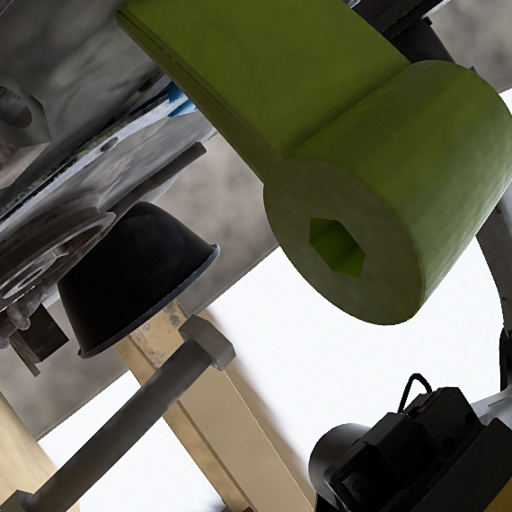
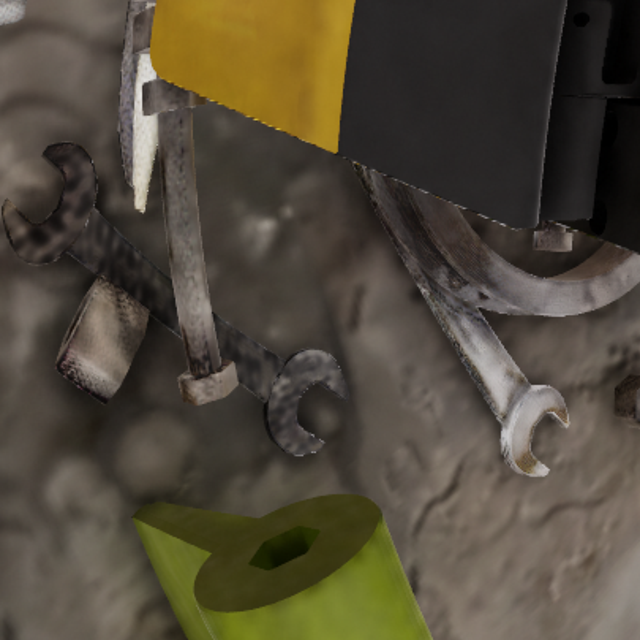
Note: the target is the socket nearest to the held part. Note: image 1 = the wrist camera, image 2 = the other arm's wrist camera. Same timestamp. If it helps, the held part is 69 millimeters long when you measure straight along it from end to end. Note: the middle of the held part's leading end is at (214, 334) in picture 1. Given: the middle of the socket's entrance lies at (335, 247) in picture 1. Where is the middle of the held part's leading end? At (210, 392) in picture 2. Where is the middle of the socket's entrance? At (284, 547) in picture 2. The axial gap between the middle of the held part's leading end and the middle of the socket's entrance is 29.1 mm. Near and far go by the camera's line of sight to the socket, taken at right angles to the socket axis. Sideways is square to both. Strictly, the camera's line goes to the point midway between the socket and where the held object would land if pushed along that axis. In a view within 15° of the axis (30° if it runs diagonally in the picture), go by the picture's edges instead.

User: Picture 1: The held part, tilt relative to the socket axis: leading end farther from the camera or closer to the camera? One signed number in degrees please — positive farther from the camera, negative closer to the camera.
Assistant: 0
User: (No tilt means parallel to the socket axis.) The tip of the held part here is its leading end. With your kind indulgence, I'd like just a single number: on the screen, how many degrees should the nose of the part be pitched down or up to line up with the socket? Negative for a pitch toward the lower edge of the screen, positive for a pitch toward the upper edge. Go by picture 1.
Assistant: -7°
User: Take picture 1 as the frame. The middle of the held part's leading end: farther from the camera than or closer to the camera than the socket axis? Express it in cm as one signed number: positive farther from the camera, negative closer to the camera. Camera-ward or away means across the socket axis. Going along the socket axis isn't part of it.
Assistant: 0.23
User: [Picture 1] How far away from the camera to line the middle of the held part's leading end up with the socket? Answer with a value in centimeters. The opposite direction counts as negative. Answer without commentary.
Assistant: -0.23
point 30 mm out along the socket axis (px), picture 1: (223, 349)
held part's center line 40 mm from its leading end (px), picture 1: (57, 495)
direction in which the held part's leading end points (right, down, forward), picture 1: [0.68, -0.68, 0.27]
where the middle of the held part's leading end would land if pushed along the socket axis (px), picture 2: (267, 552)
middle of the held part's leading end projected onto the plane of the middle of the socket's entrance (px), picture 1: (321, 240)
